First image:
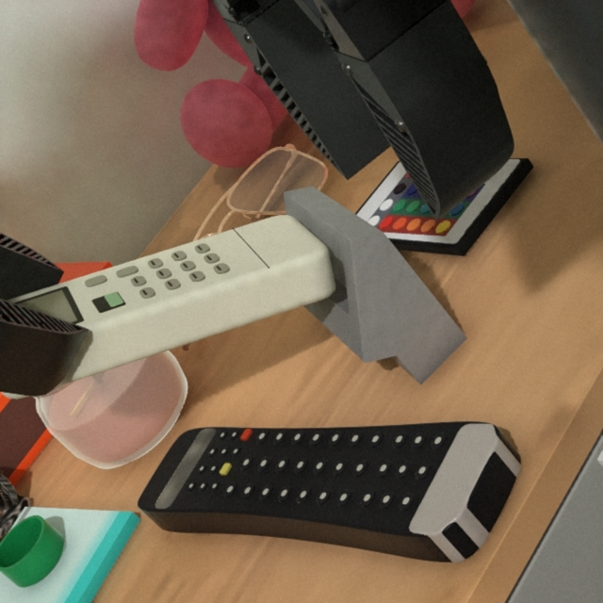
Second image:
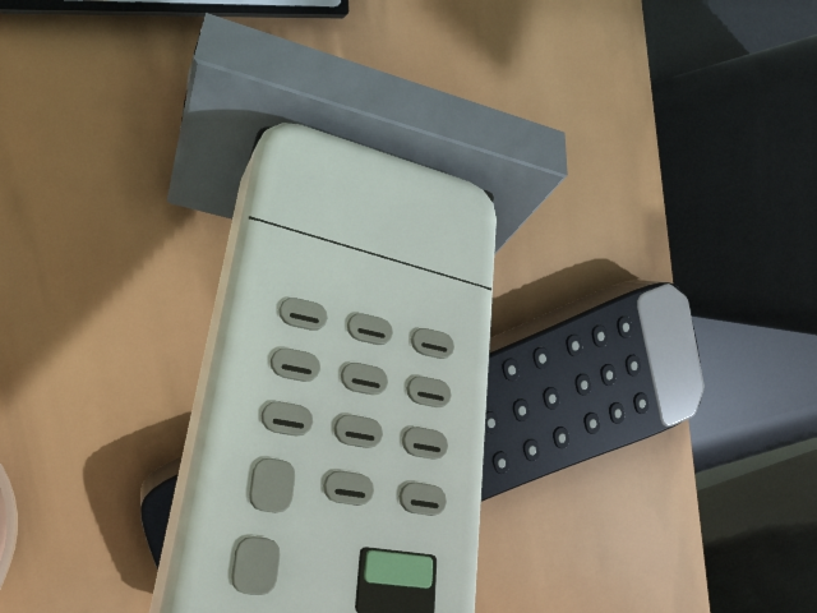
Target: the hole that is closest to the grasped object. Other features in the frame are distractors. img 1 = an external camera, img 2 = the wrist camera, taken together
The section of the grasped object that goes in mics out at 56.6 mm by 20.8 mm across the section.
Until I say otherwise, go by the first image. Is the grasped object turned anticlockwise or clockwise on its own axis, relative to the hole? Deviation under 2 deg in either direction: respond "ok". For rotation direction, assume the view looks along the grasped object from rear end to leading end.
clockwise
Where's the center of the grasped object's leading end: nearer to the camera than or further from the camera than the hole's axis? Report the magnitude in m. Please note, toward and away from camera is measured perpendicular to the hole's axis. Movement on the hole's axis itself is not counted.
0.001 m nearer
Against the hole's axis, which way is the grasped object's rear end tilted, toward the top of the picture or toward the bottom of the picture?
down
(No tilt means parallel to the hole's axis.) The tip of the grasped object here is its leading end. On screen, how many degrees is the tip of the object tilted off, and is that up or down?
5.5°, up
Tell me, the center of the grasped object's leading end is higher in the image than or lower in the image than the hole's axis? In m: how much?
0.009 m higher
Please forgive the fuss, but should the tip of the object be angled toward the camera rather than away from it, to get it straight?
No
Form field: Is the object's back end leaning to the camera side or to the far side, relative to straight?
The back end leans 1.8° to the far side.
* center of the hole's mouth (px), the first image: (322, 269)
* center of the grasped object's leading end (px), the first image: (315, 250)
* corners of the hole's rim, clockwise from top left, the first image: (297, 227), (343, 262), (349, 315), (303, 276)
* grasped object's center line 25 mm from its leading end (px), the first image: (259, 268)
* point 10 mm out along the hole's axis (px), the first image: (300, 274)
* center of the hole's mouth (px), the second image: (369, 188)
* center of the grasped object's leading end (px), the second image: (373, 171)
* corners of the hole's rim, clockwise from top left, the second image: (260, 123), (498, 194), (459, 242), (241, 183)
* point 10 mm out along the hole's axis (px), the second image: (366, 222)
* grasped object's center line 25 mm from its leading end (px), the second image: (361, 267)
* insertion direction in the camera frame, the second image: [0.05, -0.87, 0.49]
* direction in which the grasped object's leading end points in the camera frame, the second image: [0.09, -0.91, 0.41]
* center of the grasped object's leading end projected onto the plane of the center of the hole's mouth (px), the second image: (373, 165)
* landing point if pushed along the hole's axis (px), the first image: (318, 249)
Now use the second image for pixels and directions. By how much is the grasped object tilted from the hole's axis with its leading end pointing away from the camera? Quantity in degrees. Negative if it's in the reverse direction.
-5.6
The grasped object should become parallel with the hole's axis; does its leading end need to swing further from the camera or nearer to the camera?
further
